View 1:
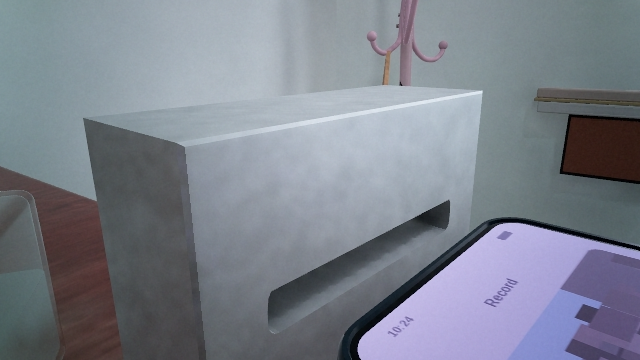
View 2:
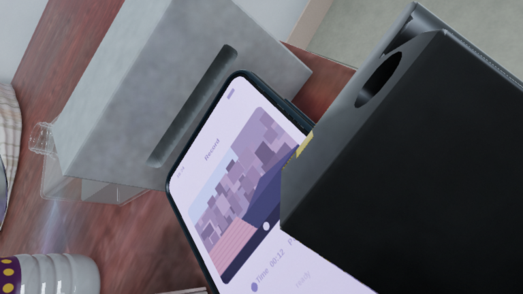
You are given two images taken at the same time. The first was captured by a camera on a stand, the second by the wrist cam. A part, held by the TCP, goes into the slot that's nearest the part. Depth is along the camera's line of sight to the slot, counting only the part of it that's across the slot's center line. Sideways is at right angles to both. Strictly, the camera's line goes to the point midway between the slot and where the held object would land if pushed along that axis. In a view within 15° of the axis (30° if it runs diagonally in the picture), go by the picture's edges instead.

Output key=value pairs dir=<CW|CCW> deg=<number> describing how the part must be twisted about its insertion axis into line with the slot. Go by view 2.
dir=CW deg=5

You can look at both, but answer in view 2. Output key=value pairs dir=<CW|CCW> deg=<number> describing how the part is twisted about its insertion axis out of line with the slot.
dir=CCW deg=5

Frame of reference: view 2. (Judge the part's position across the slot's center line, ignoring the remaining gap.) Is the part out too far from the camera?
Yes

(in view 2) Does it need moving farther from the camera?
No.

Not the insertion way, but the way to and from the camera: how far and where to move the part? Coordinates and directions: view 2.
1.9 mm closer to the camera

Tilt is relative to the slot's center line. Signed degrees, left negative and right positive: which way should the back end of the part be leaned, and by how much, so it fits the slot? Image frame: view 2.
+2°
